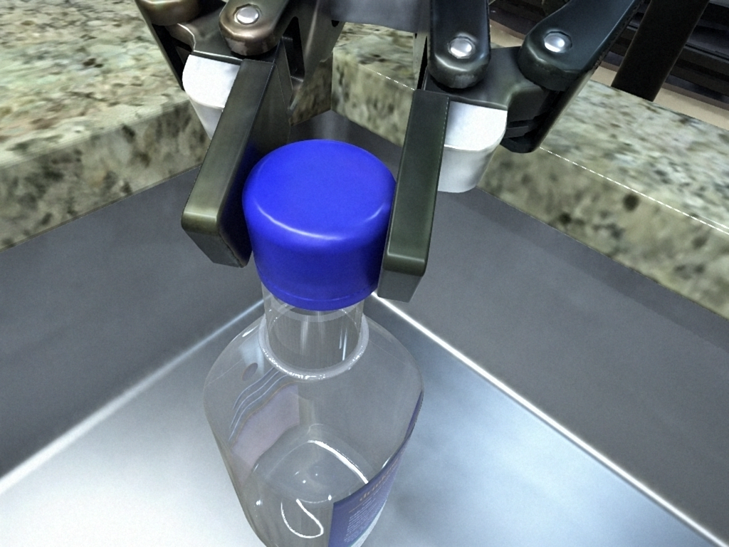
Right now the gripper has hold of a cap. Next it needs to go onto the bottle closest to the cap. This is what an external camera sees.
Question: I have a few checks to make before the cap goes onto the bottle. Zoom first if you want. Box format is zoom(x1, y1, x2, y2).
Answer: zoom(200, 110, 490, 400)
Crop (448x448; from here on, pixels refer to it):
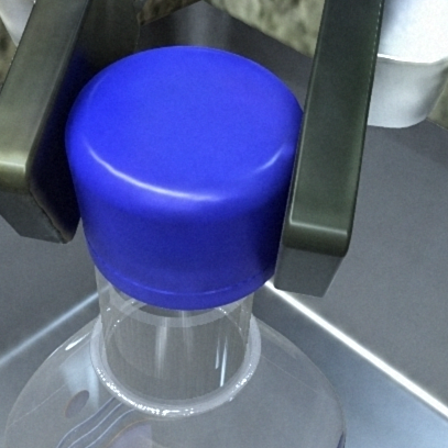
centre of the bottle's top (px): [177, 262]
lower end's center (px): [189, 225]
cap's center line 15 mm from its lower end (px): [188, 152]
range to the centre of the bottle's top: 10.7 cm
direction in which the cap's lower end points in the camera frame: [-0.07, 0.60, 0.80]
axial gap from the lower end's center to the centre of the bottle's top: 8.9 mm
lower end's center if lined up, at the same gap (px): [178, 222]
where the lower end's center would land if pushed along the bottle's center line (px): [187, 265]
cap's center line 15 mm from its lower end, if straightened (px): [192, 145]

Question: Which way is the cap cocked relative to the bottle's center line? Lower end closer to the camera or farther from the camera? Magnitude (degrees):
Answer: 5.7° farther

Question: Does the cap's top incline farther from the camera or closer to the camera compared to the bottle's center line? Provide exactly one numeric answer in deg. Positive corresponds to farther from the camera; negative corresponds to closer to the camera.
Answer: -5.7

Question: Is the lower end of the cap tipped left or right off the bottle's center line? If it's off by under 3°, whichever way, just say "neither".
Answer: neither

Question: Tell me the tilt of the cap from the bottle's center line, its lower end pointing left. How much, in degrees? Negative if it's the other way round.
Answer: -1.8
